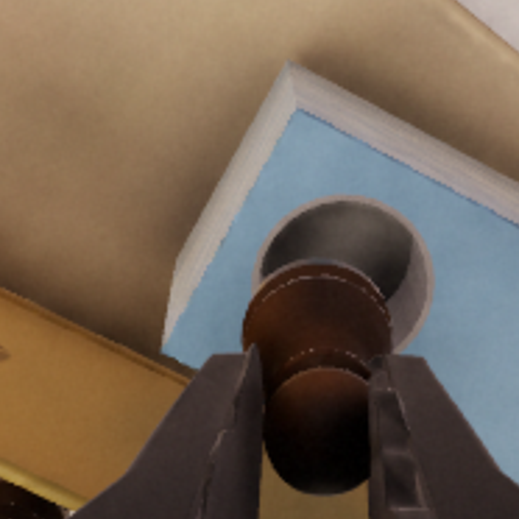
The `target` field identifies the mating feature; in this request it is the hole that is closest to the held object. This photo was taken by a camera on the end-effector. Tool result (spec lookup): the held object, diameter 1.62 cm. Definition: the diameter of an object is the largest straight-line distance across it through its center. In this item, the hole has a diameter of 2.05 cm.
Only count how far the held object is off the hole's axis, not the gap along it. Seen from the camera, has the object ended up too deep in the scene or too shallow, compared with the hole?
Too shallow
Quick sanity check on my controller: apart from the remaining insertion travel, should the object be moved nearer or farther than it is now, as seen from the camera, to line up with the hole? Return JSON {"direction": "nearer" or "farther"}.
{"direction": "farther"}
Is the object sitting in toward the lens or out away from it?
in
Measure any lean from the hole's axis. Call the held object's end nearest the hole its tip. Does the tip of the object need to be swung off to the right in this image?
No.
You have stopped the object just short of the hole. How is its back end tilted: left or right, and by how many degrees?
Left, 1.7°
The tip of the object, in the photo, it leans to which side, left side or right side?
right
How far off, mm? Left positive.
3.9 mm
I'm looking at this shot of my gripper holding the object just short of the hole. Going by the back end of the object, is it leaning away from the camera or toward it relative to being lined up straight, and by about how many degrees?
Away from the camera, 6.5°
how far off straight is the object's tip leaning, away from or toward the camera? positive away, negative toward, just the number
-6.5°
